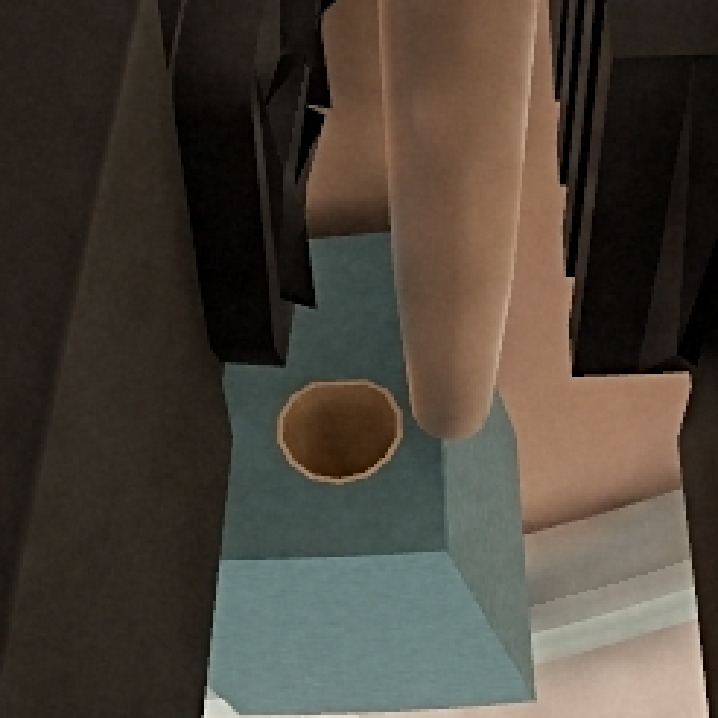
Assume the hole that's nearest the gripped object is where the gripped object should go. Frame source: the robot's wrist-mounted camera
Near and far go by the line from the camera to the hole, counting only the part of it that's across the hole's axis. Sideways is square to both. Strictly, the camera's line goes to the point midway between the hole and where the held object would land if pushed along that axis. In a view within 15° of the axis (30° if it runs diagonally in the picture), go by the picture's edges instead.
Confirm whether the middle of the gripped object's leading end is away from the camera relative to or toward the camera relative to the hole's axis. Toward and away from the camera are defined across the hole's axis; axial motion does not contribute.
Toward
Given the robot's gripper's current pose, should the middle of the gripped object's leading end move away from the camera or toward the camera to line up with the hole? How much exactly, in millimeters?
4 mm away
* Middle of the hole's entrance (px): (338, 428)
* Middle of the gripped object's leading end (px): (450, 414)
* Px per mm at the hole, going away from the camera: 10.8
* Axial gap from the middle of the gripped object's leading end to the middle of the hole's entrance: 3 mm
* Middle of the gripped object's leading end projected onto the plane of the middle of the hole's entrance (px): (458, 431)
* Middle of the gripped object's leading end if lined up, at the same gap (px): (328, 411)
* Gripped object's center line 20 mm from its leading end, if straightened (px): (392, 283)
